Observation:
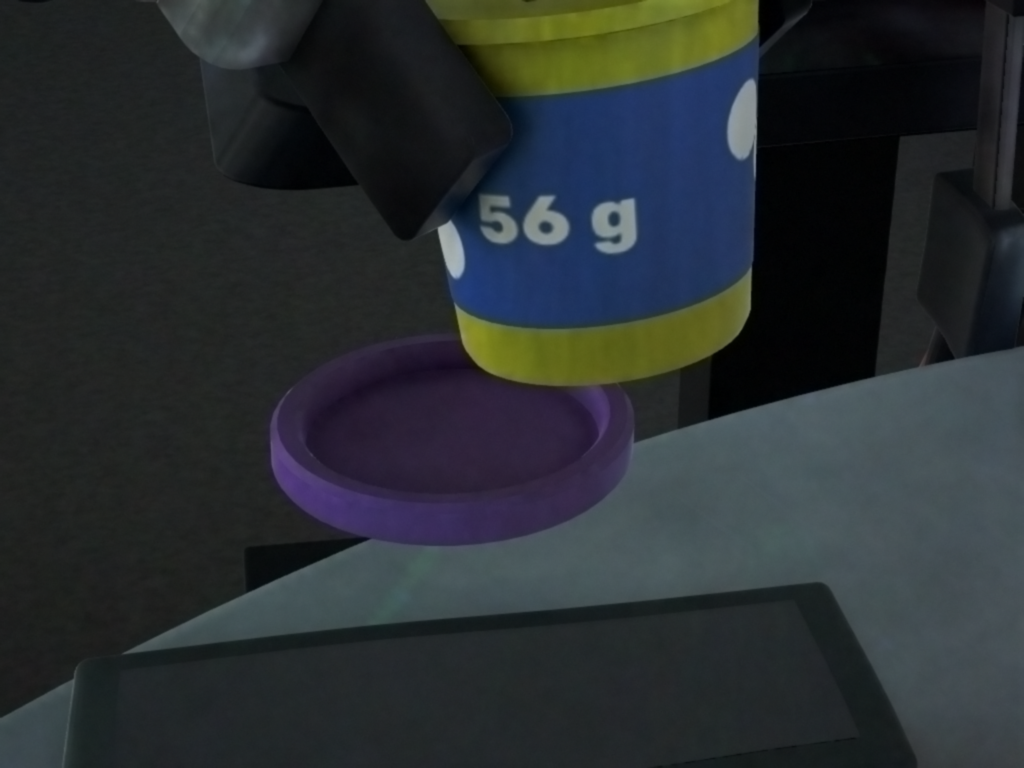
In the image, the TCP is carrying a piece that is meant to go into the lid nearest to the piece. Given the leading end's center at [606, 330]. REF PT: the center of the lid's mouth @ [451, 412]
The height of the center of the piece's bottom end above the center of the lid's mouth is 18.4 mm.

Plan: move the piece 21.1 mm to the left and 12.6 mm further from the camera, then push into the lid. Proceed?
Not yet. Tilt the piece's back end 7 degrees to the right and 6 degrees nearer to the camera, pivoting on its leading end. Then make that move, and slide it straight in.
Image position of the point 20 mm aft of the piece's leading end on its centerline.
[588, 182]
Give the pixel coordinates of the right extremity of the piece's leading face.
[754, 311]
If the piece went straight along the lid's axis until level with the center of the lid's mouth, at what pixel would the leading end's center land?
[606, 454]
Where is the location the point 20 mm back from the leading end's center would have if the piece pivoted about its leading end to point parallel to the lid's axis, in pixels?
[607, 186]
